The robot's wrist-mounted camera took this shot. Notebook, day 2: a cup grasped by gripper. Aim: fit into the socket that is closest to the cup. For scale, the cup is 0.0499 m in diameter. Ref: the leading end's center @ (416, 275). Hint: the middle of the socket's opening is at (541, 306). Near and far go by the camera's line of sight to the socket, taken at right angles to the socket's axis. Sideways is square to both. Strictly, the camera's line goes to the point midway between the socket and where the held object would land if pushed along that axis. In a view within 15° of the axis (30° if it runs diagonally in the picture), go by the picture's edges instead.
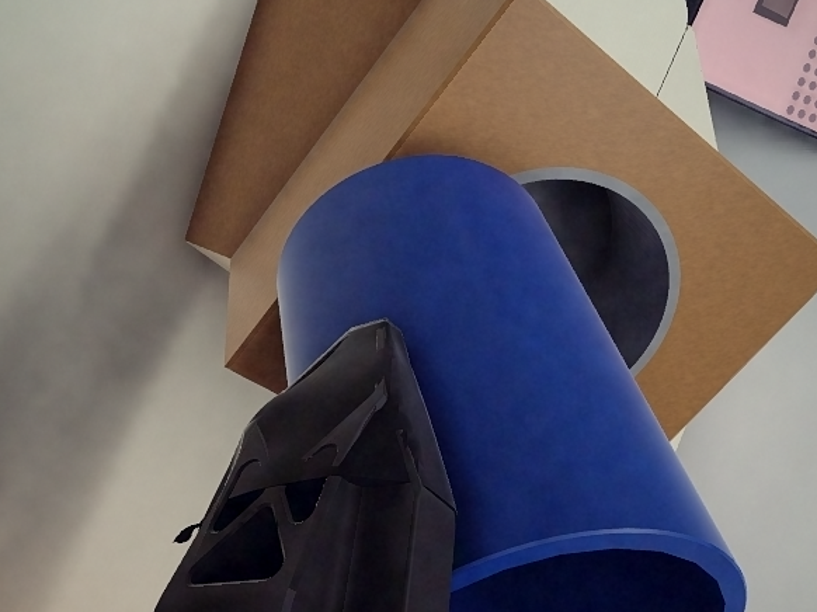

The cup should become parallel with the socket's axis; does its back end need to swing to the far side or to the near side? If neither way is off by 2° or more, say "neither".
Near side
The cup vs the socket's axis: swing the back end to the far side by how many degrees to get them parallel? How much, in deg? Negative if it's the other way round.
-11.0
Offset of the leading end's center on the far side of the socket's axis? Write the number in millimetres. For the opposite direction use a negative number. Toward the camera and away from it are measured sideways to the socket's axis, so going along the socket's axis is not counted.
-22.6
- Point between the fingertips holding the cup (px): (473, 430)
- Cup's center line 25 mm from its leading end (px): (447, 370)
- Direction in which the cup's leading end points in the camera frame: [-0.21, -0.61, 0.76]
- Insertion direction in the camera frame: [-0.18, -0.45, 0.88]
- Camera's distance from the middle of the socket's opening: 17.2 cm
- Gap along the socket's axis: 6.6 mm
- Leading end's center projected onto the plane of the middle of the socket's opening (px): (410, 259)
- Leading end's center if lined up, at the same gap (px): (551, 322)
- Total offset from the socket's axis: 29.2 mm
